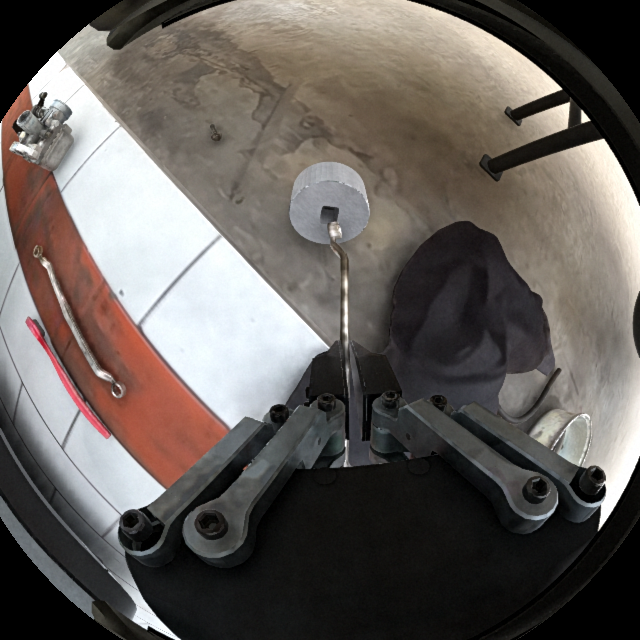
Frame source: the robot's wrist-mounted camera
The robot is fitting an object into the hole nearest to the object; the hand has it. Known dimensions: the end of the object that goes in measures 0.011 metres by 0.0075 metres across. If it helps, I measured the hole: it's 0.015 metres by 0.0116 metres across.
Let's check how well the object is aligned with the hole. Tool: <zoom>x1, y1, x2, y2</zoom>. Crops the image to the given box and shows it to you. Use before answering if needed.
<zoom>270, 180, 370, 280</zoom>
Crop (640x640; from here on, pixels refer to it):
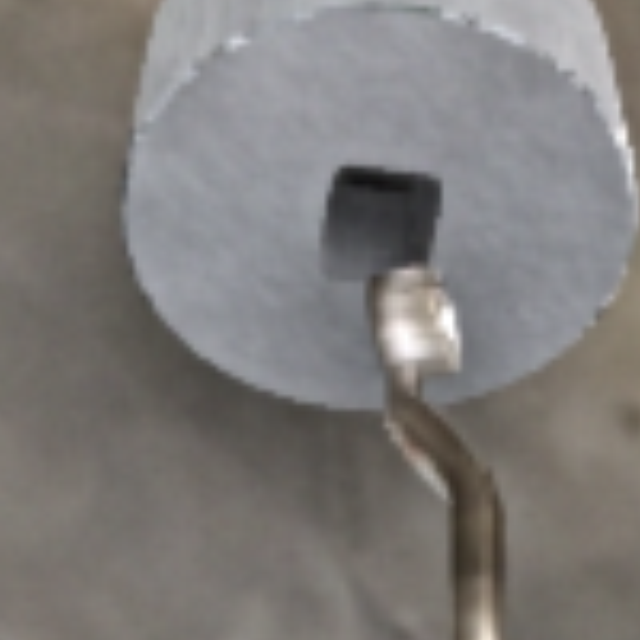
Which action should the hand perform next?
Tilt the object's back end 15.8° to the near side, pivoting on its leading end. Twist it 23.1° clockwise, as seen from its back end. Shift the object 2.9 mm left. Then guide it straight in.
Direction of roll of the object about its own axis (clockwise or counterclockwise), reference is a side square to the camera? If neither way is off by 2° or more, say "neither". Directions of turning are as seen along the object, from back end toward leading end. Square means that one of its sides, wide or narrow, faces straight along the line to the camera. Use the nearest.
counterclockwise
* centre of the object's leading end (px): (409, 278)
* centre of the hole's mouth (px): (379, 228)
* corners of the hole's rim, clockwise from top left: (332, 163), (447, 177), (422, 290), (313, 277)
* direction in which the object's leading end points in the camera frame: [0.01, -0.97, 0.25]
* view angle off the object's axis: 54.2°
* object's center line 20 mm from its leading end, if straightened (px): (412, 414)
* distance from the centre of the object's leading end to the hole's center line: 2.9 mm
